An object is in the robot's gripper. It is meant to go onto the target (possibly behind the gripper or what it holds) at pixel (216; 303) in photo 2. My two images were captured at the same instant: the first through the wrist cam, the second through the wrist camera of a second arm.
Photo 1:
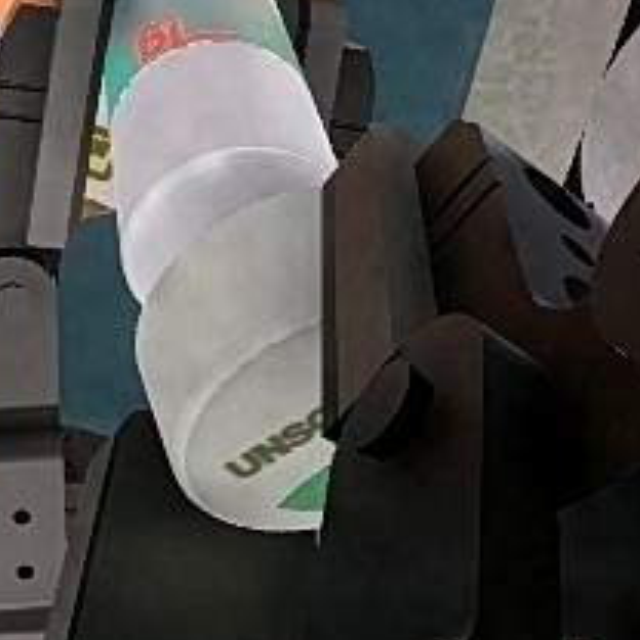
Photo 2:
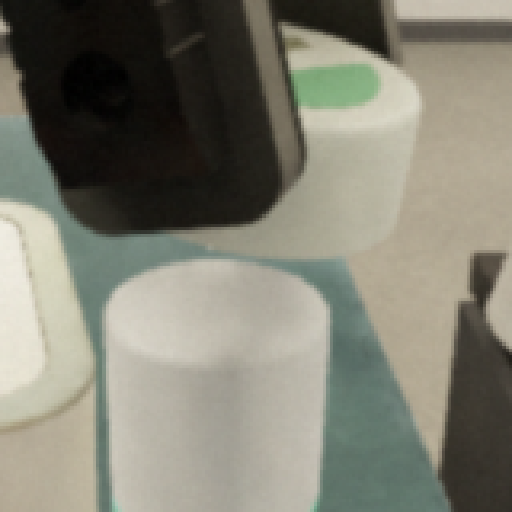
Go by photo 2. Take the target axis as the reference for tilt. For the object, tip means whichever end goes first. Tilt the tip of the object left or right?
Right
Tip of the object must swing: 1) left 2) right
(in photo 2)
2
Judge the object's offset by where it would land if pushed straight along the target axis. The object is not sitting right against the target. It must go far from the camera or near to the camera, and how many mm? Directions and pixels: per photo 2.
Near to the camera, by 2.7 mm.
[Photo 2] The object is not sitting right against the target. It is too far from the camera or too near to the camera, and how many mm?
Too far from the camera, by 2.7 mm.
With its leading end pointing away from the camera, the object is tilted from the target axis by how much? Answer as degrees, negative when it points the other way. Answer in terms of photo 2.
4
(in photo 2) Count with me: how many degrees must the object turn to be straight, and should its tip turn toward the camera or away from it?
4 degrees, toward the camera.
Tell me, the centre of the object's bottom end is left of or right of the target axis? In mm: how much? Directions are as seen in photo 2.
right, 3.3 mm
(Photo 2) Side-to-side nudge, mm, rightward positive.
-3.3 mm
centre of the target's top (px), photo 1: (242, 254)
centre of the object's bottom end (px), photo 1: (301, 316)
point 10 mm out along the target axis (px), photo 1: (256, 317)
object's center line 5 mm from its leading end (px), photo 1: (318, 354)
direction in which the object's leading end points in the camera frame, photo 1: [-0.31, -0.68, 0.67]
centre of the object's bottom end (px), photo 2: (248, 186)
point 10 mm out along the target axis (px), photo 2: (217, 217)
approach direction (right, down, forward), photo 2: [0.01, 0.88, 0.48]
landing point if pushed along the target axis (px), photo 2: (247, 292)
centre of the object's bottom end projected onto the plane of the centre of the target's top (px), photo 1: (280, 237)
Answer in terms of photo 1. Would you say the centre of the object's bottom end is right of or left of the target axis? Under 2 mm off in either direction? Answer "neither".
right
